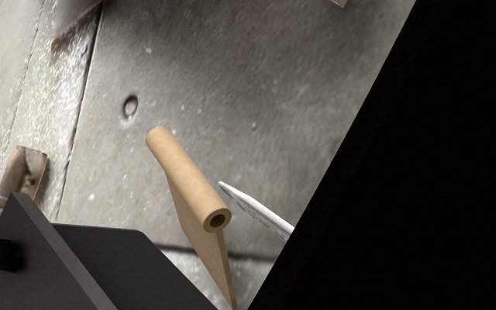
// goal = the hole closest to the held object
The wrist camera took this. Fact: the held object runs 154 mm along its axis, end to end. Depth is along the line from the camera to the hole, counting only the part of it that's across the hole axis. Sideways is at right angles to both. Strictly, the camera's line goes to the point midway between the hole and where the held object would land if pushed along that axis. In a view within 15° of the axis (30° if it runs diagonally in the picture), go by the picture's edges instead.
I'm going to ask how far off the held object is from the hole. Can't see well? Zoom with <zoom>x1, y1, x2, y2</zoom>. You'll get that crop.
<zoom>160, 80, 320, 240</zoom>
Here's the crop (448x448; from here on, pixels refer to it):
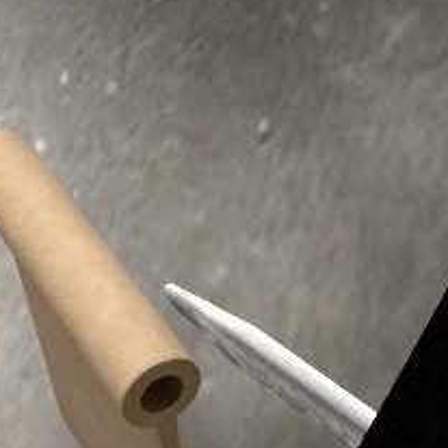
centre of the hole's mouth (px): (162, 393)
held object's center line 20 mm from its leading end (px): (282, 372)
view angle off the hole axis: 52 degrees
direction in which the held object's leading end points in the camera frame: [-0.69, -0.44, 0.58]
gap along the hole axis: 1.5 mm
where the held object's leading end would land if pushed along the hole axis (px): (162, 283)
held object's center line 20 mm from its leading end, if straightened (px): (249, 394)
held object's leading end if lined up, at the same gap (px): (167, 401)
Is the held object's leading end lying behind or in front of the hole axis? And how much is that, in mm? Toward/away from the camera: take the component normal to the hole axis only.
17.5 mm in front
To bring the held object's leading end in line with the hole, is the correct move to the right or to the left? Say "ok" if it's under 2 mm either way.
left
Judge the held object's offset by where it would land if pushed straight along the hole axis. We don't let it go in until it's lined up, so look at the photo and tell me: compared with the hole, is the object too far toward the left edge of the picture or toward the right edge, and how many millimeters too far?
Toward the right edge, 8.4 mm
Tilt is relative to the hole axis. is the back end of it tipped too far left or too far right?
right
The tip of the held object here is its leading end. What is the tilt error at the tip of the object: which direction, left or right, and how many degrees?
Left, 13°
